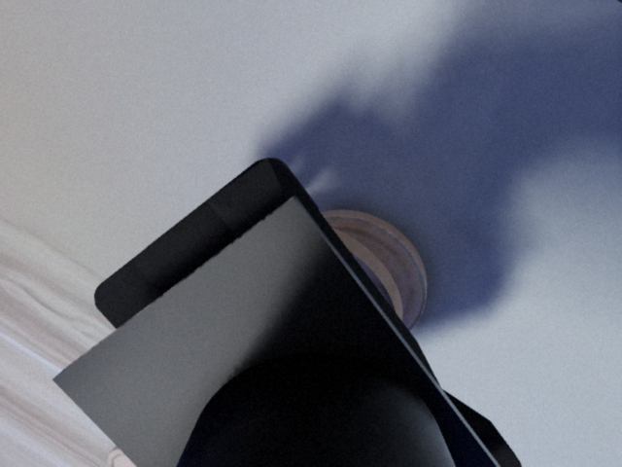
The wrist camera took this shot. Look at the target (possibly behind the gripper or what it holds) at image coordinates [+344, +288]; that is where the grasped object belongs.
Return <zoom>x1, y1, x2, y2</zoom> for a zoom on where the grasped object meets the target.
<zoom>160, 120, 450, 410</zoom>
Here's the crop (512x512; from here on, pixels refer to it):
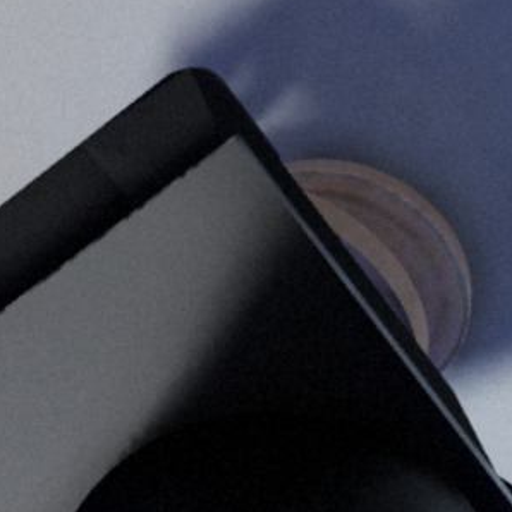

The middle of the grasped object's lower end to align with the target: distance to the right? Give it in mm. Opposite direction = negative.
+8.9

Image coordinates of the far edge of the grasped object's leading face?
[257, 383]

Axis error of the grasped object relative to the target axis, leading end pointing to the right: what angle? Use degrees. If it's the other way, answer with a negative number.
+7.2

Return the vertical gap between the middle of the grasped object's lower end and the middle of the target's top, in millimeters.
9.9

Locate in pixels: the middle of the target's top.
[325, 297]

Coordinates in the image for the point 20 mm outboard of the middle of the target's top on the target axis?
[308, 339]

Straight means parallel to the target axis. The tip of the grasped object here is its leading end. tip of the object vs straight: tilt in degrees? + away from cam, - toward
-11.2°

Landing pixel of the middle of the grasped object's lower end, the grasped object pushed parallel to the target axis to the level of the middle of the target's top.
[297, 285]

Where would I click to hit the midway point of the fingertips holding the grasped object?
[277, 311]

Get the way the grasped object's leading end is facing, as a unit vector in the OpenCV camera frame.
[0.46, -0.51, 0.73]

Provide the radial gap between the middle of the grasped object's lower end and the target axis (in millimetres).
8.9
